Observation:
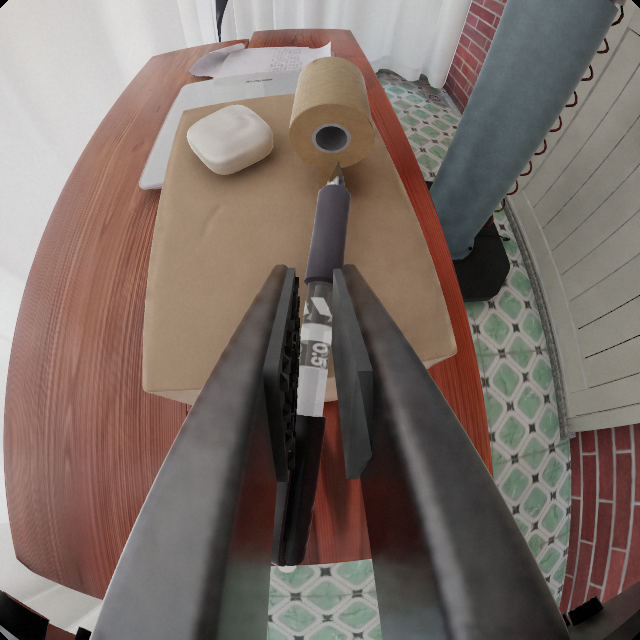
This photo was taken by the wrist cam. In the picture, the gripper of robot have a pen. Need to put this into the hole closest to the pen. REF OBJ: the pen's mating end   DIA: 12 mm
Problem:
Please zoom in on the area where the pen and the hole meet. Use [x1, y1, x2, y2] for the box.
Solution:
[250, 90, 420, 260]
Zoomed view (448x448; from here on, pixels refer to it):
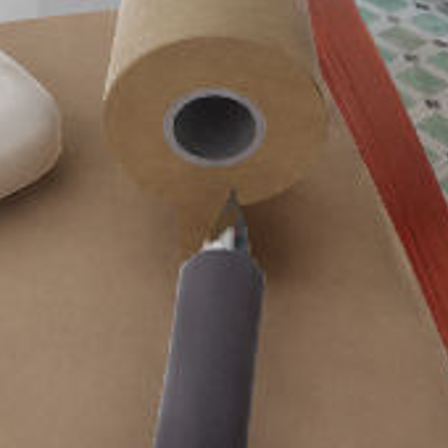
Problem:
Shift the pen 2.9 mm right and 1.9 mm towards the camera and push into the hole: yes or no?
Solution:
No. That move goes the wrong way. Swing the pen's back end 6° right and 6° towards the camera, pivoting on its leading end. Move the pen 2.9 mm left and 1.9 mm towards the camera. Then push it straight in.
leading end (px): [234, 190]
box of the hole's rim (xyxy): [172, 95, 256, 160]
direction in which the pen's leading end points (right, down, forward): [0.12, -0.96, 0.24]
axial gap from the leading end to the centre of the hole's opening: 13.9 mm
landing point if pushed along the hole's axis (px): [232, 137]
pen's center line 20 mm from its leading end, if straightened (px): [236, 284]
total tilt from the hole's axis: 9°
